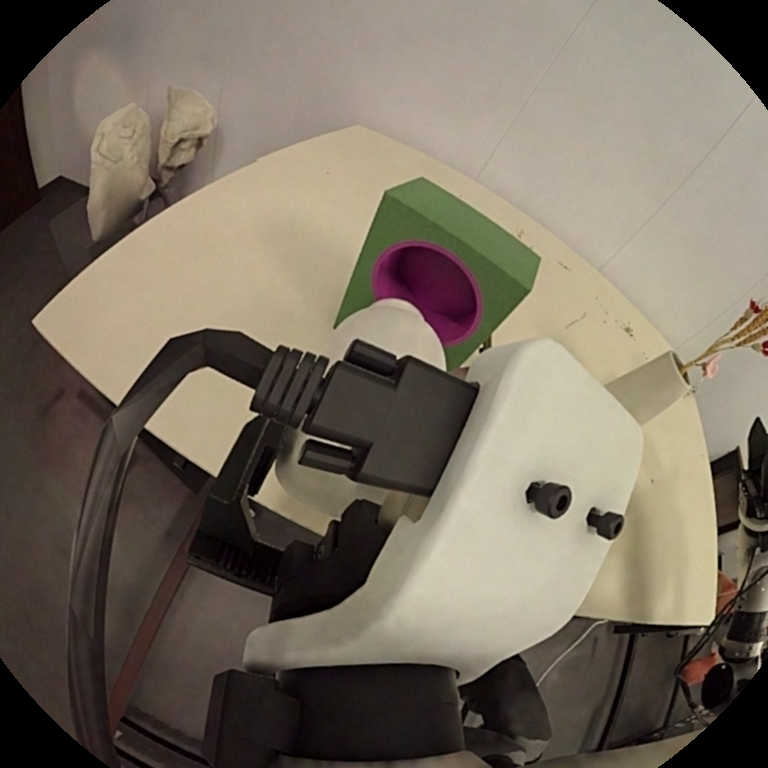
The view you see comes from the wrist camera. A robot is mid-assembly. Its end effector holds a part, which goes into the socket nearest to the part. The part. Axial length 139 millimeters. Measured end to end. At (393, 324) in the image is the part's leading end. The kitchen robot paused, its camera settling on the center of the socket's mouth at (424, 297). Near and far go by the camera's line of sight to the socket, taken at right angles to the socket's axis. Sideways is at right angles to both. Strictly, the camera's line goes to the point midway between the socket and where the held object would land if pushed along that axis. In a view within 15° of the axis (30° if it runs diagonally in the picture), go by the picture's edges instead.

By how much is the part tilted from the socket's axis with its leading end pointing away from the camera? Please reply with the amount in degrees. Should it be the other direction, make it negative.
13

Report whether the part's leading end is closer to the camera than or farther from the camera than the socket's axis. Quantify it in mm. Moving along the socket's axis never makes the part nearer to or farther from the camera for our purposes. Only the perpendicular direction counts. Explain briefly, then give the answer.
Leading end at (393, 324), socket at (424, 297)
Gap along the axis ≈ 9.1 mm
Pushed straight in, it lands at (399, 318)
Its miss has a component of 31.9 px farther from the camera
Scale that way ≈ 1.03 px/mm
Offset = 31.9 / 1.03 = 31.0 mm
So: 31.0 mm farther

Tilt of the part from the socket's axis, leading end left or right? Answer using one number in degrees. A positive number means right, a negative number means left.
-16

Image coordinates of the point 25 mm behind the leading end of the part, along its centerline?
(389, 345)

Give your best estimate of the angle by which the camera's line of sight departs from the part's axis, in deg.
35
